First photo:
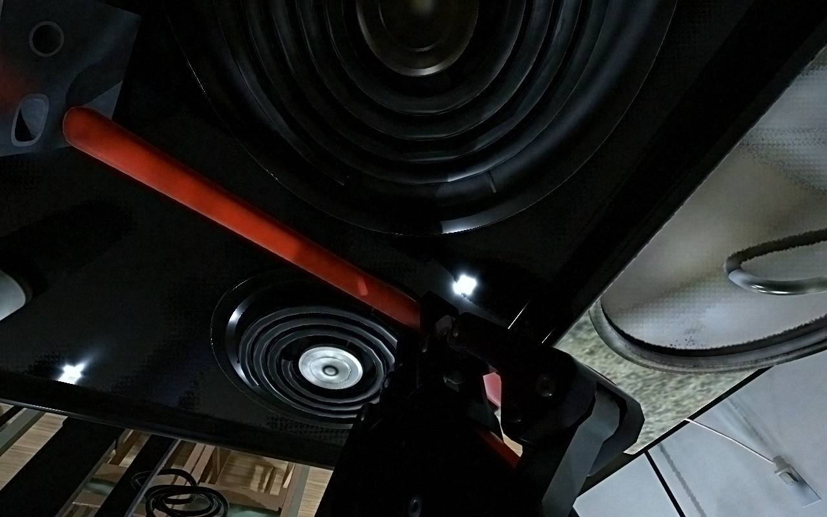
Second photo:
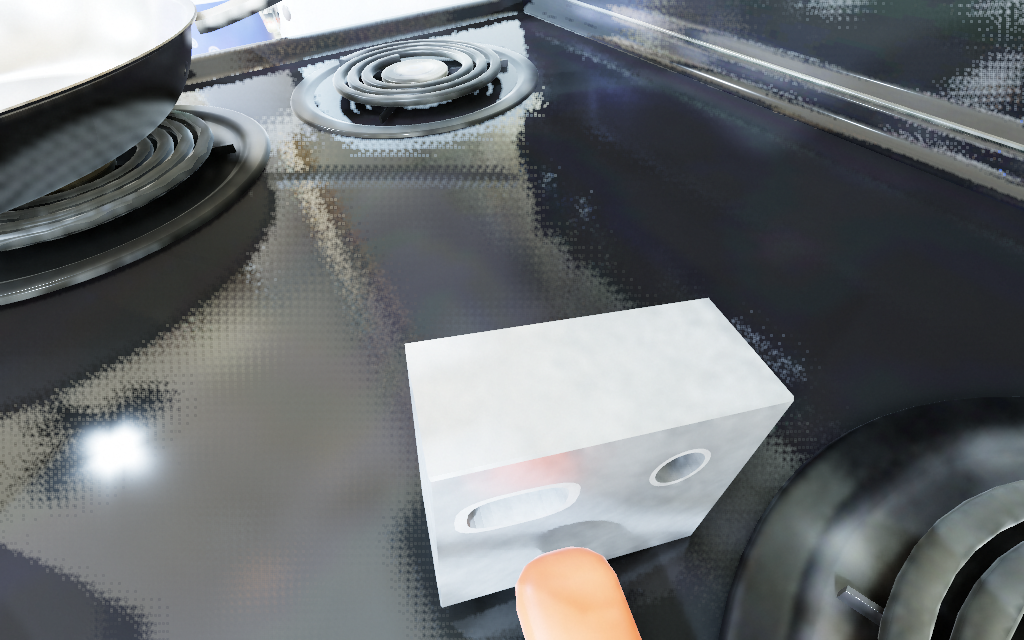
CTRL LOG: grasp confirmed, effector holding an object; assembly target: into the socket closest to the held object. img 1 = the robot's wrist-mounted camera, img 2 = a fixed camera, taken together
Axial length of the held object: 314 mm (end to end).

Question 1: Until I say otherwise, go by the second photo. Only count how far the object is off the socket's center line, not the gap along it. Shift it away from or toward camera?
Toward

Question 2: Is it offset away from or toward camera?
Away

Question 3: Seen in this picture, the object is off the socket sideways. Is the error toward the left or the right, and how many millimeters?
Toward the right, 3.2 mm

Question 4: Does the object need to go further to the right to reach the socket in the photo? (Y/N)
N

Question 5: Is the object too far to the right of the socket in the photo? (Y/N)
Y
